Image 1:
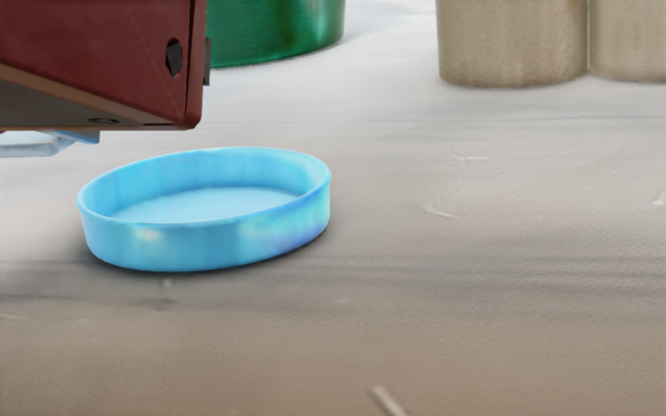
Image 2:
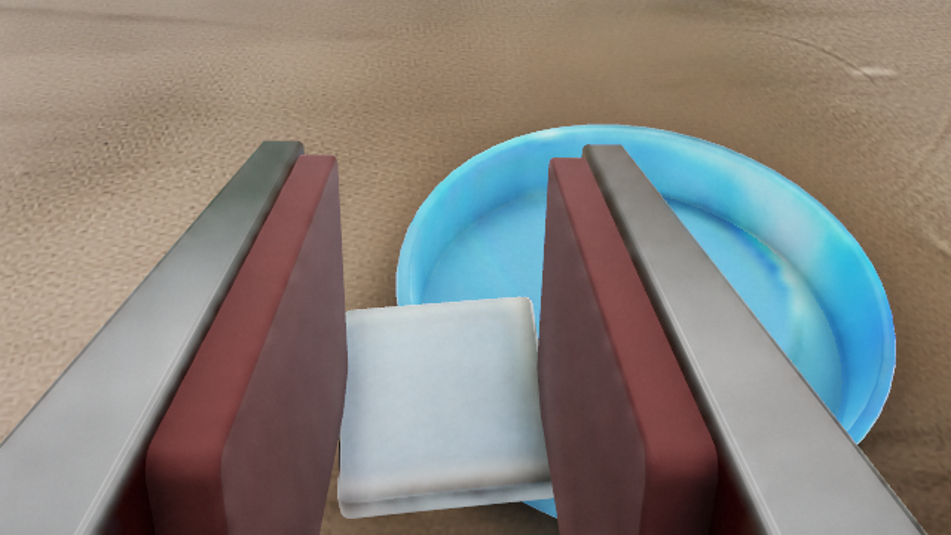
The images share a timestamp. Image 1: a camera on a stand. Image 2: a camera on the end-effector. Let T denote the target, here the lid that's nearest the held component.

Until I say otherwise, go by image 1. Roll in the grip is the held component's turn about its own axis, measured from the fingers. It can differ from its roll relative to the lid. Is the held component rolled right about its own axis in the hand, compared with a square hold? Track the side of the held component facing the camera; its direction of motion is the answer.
Yes

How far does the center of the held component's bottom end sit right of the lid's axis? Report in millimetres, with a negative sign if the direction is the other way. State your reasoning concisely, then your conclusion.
Lower end at (36, 145), lid at (204, 181)
Gap along the axis ≈ 19.4 mm
Pushed straight in, it lands at (49, 221)
Its miss has a component of 159.1 px left
Scale that way ≈ 3.99 px/mm
Offset = 159.1 / 3.99 = 39.9 mm
=> -39.9

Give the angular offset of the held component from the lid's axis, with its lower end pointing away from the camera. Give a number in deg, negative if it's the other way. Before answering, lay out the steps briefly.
Lower end at (36, 145)
10 mm back along its center line: (29, 104)
If it were straight, that would be at (29, 104)
The difference has a component of 0.0 px away from the camera
At about 0.88 px/mm, that's 0.0 / 0.88 = 0.0 mm
Its upper end leans asin(0.0 / 10) = 0° that way
=> 0

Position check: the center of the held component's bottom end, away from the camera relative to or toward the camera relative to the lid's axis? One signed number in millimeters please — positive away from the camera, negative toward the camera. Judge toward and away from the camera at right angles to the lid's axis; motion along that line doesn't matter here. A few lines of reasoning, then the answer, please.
Image 1: lower end at (36, 145), lid at (204, 181)
Image 2: lower end at (444, 406), lid at (641, 277)
Let g be the gap along the axis, d the offset away from image 1's camera, and s the offset to the right in image 1
s ≈ -39.9 mm
In image 1 it looks 13.2 mm out along the axis: 0.96 g + 0.28 d + 0.02 s = 13.2
In image 2 it looks -14.9 mm across the axis (right is positive): -0.74 d + 0.67 s = -14.9
Solving: g = 19.2 mm, d = -16.0 mm
=> -16.0

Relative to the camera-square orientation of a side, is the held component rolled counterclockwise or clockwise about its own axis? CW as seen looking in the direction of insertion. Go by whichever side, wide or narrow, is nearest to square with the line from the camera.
Clockwise

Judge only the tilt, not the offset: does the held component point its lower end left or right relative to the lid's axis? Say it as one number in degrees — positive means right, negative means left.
0
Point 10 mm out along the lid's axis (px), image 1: (200, 144)
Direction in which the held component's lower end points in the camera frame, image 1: [0.08, 0.95, 0.31]
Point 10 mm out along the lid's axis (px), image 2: (654, 226)
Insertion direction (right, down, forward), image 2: [-0.03, 0.67, 0.75]
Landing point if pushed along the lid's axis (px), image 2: (444, 500)
